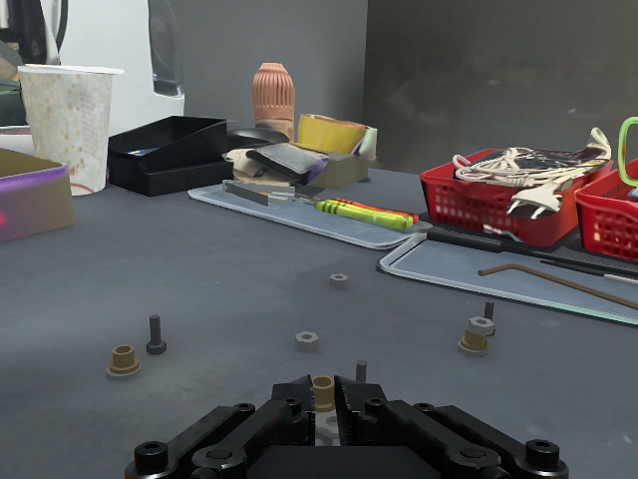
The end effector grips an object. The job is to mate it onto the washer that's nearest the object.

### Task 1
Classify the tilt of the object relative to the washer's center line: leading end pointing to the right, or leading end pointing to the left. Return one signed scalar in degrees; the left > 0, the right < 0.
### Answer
-1
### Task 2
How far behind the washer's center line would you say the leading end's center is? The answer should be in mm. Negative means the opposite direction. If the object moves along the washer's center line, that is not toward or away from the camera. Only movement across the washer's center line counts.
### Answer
-10.6
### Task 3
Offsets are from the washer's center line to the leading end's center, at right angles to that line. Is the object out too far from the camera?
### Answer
No
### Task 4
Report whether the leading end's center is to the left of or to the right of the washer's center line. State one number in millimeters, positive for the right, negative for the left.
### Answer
-5.2
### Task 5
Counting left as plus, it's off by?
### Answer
5.2 mm
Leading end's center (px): (321, 401)
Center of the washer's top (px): (334, 421)
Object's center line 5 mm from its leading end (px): (322, 390)
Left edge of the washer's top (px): (314, 420)
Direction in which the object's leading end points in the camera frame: [-0.02, 0.95, 0.32]
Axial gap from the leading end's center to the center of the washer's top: 15.9 mm
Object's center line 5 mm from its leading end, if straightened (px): (322, 390)
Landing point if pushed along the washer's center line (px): (320, 436)
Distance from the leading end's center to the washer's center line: 11.8 mm
